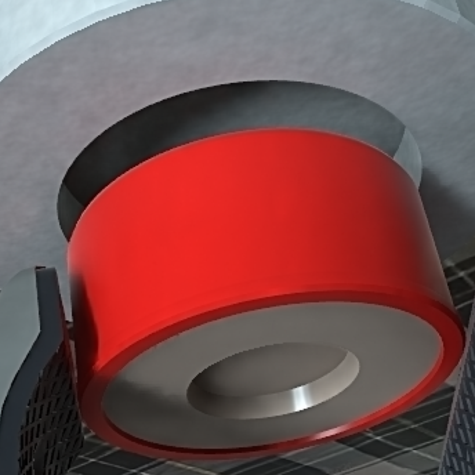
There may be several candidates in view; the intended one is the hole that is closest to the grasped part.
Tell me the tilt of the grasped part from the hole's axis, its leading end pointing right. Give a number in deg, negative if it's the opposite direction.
-2

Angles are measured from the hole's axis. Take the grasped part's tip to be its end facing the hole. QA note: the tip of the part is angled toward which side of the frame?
Left

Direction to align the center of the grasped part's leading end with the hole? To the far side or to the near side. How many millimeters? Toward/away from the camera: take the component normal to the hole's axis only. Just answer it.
3.9 mm to the near side

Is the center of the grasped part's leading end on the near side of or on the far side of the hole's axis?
far side

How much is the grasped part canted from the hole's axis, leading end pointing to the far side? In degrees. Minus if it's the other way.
0

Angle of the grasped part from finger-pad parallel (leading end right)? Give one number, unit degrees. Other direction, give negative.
-11

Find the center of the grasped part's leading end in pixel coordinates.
(245, 237)

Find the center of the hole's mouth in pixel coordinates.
(242, 204)

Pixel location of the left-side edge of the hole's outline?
(62, 232)

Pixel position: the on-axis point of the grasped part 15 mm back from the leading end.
(262, 326)

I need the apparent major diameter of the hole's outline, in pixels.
367

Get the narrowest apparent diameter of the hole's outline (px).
208

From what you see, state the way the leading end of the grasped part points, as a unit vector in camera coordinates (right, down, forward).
[-0.17, -0.86, 0.49]

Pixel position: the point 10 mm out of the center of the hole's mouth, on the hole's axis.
(251, 263)

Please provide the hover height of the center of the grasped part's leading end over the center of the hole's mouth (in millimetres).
3.2

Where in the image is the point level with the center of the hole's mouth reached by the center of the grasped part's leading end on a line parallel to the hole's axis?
(242, 219)

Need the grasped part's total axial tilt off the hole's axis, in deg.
2
